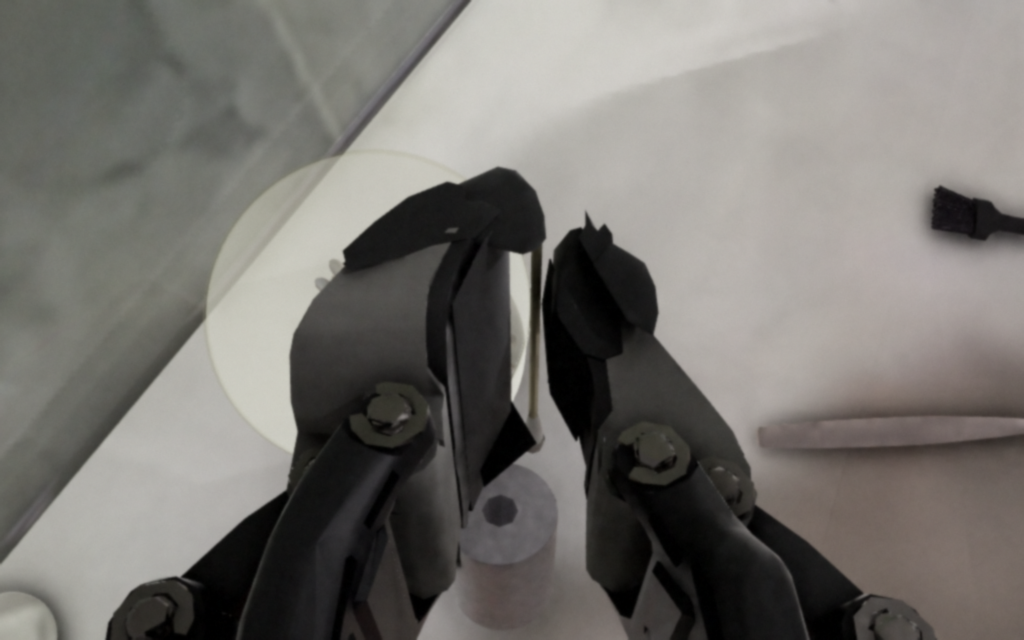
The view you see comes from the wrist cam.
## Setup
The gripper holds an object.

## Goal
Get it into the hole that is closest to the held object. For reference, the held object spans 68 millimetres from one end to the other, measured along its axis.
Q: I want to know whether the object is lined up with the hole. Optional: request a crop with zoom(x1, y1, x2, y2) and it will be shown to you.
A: zoom(450, 360, 650, 560)
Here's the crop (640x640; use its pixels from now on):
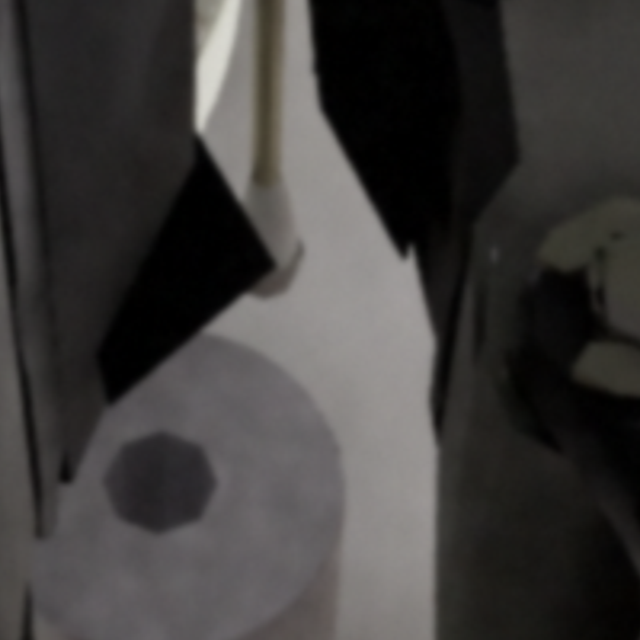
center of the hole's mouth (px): [160, 481]
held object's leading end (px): [264, 285]
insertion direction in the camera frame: [0.01, 0.71, 0.71]
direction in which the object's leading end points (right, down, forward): [0.01, 0.72, 0.70]
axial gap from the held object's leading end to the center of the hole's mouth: 11.8 mm
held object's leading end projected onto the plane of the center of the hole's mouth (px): [262, 372]

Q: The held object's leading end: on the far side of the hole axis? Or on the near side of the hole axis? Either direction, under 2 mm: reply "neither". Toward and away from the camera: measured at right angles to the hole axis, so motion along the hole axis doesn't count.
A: far side

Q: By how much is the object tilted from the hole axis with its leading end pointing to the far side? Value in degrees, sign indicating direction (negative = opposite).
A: -1

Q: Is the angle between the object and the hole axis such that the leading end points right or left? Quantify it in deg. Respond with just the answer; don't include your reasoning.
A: 0 degrees
